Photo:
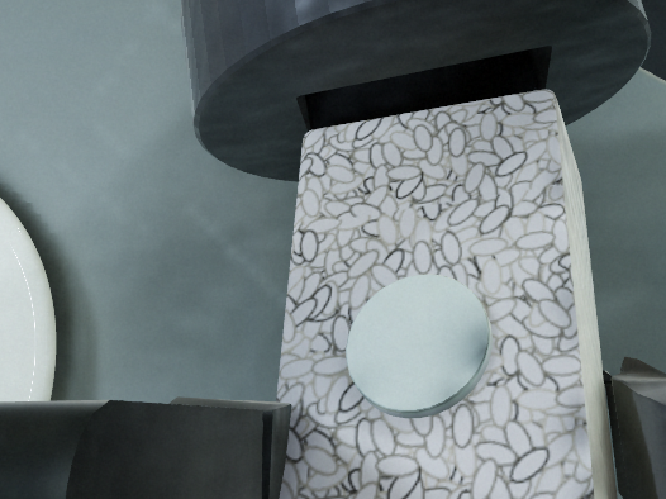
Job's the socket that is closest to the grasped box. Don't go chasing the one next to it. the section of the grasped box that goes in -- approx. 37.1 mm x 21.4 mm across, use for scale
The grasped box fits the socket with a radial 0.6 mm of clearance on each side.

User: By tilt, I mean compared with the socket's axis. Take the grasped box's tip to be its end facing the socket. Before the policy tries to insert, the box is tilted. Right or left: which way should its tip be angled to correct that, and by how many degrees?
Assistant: Left, 9.7 degrees
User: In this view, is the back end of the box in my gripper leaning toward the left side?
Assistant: Yes
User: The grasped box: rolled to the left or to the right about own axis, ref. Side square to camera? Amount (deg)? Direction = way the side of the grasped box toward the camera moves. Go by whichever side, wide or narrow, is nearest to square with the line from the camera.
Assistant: left, 14.5°
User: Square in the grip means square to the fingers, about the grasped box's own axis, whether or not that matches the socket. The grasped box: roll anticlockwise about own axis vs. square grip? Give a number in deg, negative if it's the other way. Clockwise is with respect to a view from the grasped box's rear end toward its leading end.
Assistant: 13.5
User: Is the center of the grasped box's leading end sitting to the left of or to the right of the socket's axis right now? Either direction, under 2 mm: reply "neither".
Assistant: neither
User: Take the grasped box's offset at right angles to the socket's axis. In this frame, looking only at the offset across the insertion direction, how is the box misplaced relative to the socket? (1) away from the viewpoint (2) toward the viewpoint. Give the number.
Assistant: 2
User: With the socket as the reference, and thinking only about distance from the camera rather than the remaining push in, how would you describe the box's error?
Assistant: Closer to the camera than the target
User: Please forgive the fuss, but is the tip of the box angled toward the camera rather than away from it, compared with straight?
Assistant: No
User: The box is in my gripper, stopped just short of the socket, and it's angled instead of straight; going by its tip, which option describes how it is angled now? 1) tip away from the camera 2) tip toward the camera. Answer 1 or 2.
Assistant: 1
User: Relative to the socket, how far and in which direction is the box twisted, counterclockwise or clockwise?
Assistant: It's twisted 11.9° counterclockwise.
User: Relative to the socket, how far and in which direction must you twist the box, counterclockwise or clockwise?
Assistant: Twist it 11.9° clockwise.
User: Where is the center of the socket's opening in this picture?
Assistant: [427, 99]
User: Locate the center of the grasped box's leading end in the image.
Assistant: [444, 152]
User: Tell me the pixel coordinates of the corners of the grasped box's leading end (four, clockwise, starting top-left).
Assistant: [302, 129], [554, 85], [580, 174], [348, 211]
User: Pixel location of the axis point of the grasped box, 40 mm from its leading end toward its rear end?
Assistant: [447, 410]
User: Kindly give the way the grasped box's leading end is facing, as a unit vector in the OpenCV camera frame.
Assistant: [0.00, -0.72, 0.70]
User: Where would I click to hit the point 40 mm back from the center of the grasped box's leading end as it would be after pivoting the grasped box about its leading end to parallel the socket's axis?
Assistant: [507, 431]
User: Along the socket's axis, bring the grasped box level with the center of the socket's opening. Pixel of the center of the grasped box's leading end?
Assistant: [431, 91]
